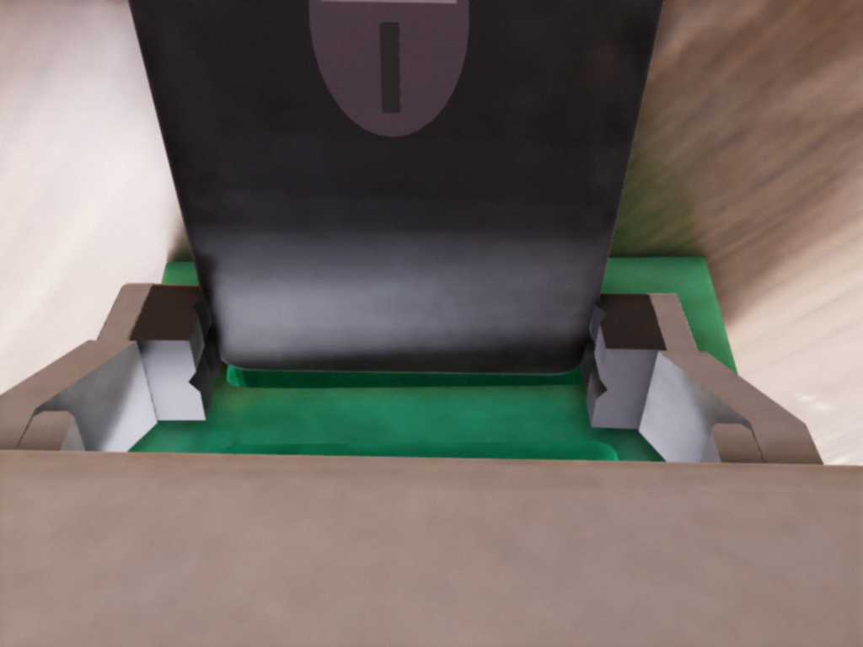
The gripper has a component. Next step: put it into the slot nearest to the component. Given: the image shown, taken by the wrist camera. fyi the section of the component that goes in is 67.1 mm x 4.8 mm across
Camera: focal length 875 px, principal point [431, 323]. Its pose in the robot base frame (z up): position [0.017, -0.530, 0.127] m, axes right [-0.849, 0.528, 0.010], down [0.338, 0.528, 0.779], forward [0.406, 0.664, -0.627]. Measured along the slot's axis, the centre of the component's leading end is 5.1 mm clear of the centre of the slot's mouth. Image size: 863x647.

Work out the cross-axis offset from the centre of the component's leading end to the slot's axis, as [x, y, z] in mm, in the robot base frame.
[-1.9, 1.2, -4.2]

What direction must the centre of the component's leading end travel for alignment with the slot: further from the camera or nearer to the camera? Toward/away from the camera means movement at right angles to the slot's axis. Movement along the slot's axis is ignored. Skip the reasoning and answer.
Further

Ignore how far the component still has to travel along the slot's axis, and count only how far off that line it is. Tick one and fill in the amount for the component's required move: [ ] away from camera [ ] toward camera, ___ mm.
Away from camera, 4.1 mm

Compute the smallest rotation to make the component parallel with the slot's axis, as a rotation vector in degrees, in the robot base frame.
[-4, 2, 1]

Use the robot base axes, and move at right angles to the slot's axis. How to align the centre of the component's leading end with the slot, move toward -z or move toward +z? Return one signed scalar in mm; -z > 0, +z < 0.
4.2

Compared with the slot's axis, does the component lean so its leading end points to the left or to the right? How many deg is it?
Left, 1°

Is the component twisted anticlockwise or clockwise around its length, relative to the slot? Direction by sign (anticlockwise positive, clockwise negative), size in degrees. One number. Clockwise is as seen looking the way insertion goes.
-1

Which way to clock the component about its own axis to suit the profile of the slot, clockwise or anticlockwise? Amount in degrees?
Anticlockwise, 1°

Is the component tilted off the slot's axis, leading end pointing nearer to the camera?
Yes

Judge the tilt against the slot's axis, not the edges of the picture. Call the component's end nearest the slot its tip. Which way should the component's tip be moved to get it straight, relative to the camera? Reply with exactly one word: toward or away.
away
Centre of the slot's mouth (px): [415, 365]
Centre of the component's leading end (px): [402, 368]
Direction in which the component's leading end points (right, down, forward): [-0.01, 0.68, 0.73]
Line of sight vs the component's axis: 40°
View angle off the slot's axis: 36°
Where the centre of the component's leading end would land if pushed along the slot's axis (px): [403, 383]
